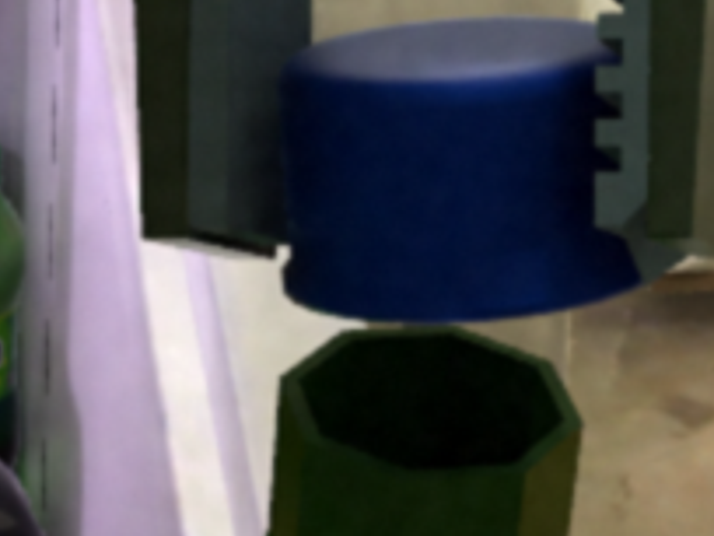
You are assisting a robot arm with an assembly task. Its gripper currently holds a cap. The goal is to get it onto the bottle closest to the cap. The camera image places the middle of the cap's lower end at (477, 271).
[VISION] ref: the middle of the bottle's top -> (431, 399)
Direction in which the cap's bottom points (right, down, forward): [0.05, 0.96, 0.28]
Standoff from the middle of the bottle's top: 12.2 mm
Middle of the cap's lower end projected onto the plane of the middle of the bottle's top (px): (463, 398)
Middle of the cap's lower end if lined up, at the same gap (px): (444, 271)
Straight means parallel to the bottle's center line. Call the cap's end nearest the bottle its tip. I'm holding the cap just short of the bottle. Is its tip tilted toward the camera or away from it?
Toward the camera.
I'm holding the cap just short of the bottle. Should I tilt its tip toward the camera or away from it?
Away from the camera.
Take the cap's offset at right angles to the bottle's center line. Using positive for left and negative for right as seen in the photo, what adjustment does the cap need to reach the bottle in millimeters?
+2.6 mm
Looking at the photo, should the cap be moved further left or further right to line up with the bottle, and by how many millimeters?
Further left, 2.6 mm
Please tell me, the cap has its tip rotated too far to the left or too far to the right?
Too far to the right.
